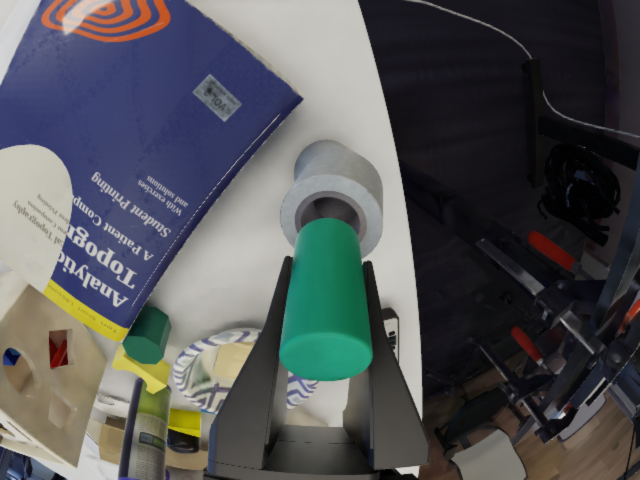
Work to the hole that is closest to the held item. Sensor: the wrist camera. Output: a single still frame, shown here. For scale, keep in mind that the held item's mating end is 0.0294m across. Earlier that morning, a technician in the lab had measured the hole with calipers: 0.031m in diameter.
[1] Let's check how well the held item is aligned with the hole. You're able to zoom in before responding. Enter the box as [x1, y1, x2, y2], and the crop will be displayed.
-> [150, 190, 420, 460]
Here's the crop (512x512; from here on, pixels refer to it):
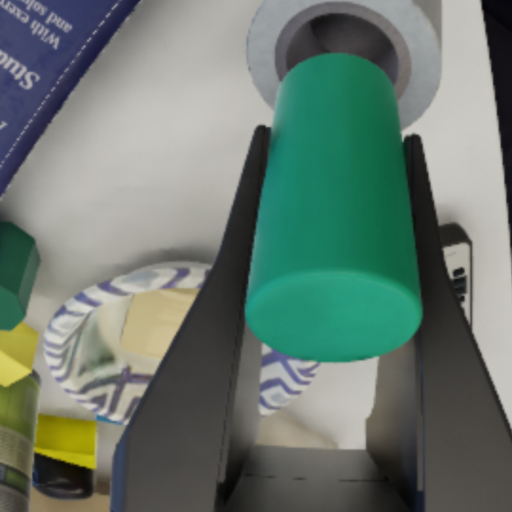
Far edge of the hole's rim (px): (328, 110)
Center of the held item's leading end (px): (336, 102)
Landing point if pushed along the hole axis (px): (347, 65)

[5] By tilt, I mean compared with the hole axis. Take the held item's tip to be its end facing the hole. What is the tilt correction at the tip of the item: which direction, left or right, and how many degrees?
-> Right, 9°

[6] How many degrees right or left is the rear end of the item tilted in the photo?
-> 9° right.
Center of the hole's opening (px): (341, 65)
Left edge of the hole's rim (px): (286, 48)
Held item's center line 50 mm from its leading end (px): (335, 270)
